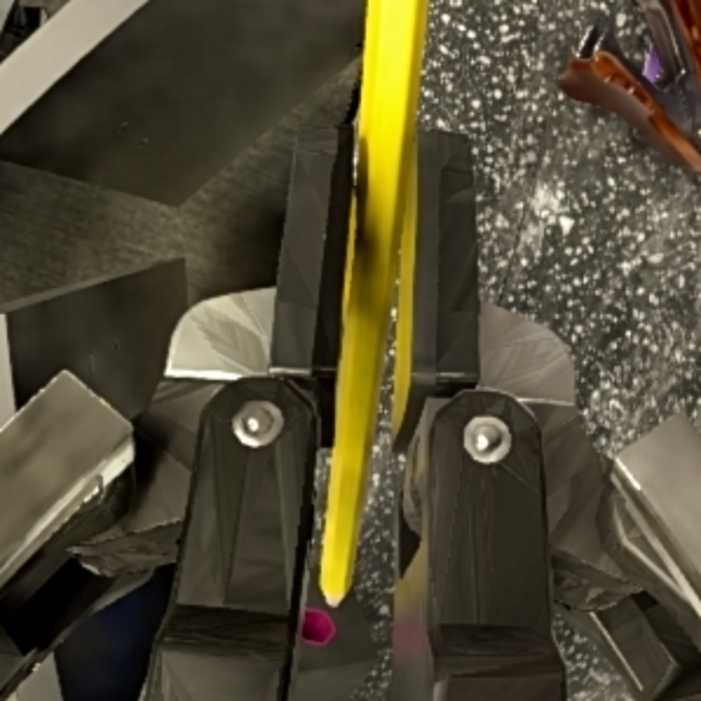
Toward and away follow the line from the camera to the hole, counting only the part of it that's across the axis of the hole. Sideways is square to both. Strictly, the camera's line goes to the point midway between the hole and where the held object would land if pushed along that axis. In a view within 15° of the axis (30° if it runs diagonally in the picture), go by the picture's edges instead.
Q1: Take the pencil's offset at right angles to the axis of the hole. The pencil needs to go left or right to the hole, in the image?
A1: Left

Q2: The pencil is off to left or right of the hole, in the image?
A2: Right

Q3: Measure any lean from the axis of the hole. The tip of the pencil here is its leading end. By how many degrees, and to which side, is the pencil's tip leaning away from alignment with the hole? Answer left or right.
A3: 11 degrees, right

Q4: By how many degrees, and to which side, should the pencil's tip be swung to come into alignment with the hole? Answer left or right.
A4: 11 degrees, left

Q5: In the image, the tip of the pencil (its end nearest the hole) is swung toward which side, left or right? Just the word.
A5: right

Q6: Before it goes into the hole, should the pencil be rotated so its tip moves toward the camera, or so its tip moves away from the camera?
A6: It should be rotated so its tip moves toward the camera.

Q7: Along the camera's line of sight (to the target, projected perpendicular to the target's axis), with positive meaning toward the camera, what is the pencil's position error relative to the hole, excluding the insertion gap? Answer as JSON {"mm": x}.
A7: {"mm": -3.2}

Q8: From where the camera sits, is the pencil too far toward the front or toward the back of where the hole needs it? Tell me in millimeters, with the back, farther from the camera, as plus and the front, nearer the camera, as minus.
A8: +3.2 mm
